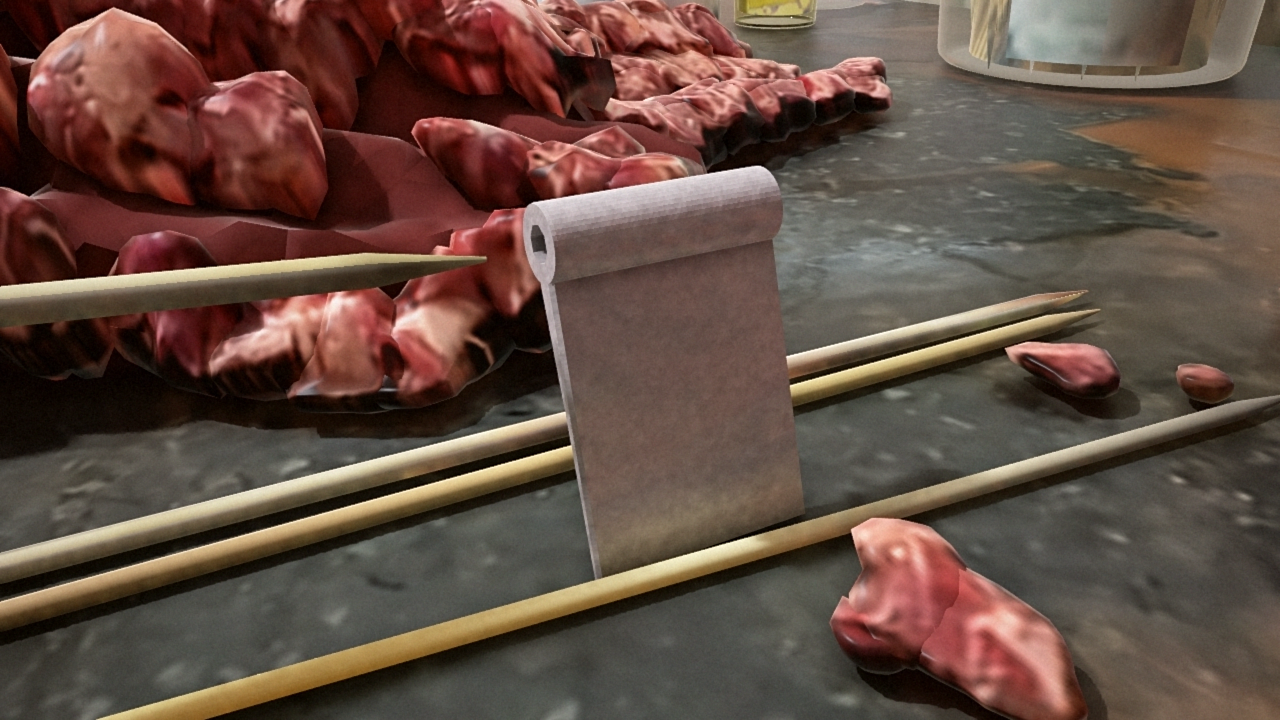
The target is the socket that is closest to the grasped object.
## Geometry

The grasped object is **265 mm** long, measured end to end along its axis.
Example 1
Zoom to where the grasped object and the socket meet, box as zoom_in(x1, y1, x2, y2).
zoom_in(270, 100, 590, 420)
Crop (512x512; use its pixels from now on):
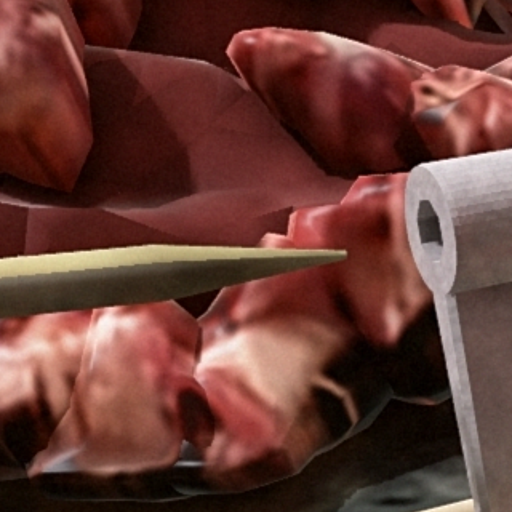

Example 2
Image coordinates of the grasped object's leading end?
[345, 254]

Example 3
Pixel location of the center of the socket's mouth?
[429, 231]

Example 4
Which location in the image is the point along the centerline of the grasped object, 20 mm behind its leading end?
[110, 278]

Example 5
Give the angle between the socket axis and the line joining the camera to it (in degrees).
69°

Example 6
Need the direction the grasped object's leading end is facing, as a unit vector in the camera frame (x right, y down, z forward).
[0.90, -0.14, 0.42]

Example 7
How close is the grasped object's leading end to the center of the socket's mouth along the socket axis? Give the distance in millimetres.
7 mm

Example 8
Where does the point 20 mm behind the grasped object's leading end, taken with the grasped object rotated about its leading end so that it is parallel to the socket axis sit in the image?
[114, 297]

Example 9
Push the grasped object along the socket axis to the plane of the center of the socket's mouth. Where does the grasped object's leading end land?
[425, 240]

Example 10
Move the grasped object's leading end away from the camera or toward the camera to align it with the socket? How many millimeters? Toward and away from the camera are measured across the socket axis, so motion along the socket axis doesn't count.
toward, 2 mm

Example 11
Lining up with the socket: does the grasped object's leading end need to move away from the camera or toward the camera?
toward

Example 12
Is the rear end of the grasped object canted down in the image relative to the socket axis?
no

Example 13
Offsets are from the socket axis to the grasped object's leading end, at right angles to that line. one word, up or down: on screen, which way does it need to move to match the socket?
up

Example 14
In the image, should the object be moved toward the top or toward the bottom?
Top

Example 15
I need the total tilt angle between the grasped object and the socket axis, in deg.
5°
